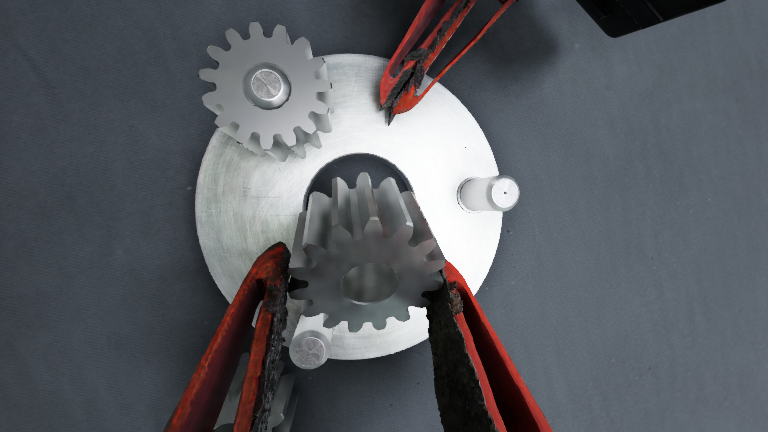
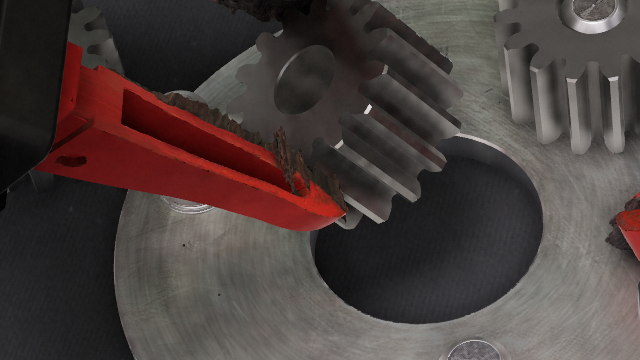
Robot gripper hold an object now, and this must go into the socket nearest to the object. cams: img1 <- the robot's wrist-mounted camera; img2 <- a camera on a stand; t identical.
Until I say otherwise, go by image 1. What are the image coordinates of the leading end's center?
(362, 229)
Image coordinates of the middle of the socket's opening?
(361, 210)
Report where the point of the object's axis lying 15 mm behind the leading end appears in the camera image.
(366, 258)
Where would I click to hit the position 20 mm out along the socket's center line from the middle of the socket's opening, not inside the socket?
(365, 211)
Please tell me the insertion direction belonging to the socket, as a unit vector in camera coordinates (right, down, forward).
[-0.15, -0.04, 0.99]
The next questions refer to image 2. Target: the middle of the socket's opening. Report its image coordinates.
(425, 224)
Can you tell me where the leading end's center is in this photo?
(381, 136)
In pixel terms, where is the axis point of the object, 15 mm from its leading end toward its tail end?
(336, 103)
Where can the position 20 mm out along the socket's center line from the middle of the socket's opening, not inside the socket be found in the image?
(415, 167)
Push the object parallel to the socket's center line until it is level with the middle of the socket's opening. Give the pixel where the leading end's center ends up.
(398, 221)
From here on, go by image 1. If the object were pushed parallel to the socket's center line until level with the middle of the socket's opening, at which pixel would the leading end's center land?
(357, 223)
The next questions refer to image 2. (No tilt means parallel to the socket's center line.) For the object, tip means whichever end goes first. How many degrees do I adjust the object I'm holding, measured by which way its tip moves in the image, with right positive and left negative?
-31°
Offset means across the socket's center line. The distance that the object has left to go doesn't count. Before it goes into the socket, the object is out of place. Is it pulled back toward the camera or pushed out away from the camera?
Pushed out
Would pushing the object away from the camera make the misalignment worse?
Yes
